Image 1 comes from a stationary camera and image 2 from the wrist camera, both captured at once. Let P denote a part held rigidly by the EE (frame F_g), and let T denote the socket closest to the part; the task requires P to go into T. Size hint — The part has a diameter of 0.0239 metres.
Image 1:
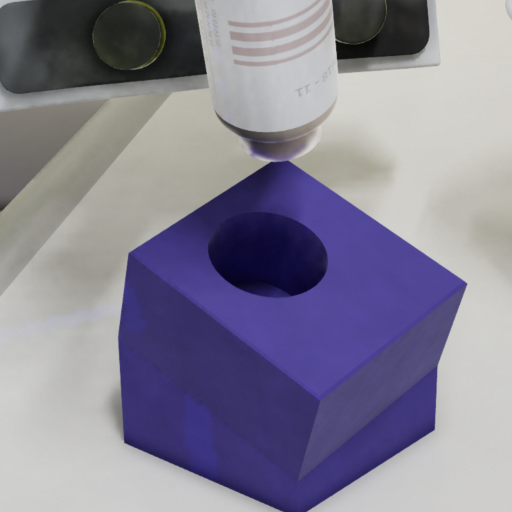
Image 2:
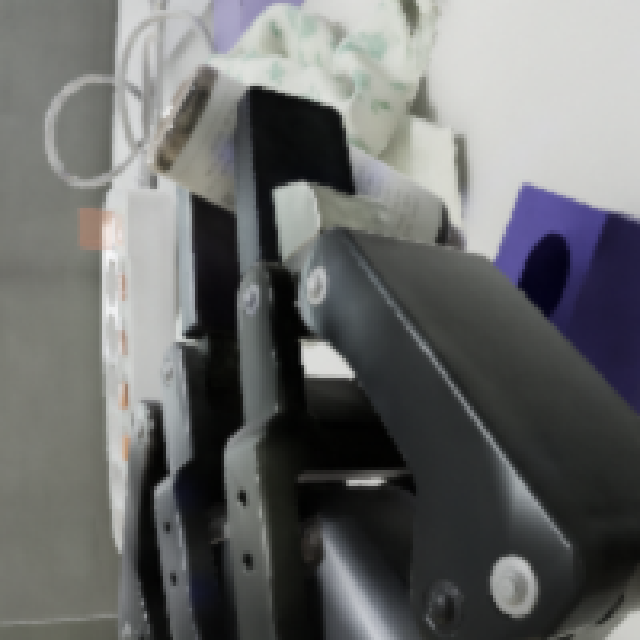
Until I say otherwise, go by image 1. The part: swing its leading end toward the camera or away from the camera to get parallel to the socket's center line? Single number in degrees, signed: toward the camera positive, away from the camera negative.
4
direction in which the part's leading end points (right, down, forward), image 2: [0.79, 0.42, 0.44]
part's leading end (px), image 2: (443, 258)
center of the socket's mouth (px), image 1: (268, 253)
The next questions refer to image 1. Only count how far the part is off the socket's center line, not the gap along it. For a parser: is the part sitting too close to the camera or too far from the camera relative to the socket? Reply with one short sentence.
It is too far from the camera.
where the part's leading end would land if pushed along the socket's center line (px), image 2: (546, 289)
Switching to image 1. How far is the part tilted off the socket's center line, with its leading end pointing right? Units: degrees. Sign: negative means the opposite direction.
14
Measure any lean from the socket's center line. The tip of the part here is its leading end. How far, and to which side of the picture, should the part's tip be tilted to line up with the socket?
14° to the left
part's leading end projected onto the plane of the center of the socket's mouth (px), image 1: (257, 239)
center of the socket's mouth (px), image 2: (542, 279)
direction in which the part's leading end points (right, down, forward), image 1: [0.16, 0.67, 0.72]
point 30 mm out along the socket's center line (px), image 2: (434, 246)
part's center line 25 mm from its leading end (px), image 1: (266, 28)
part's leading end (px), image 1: (280, 133)
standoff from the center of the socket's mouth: 28.3 mm
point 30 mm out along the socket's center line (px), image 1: (292, 141)
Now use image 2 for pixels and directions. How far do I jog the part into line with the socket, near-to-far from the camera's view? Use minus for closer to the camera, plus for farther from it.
+4.0 mm
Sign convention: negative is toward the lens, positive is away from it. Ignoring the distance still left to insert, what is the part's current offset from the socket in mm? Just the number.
-4.0
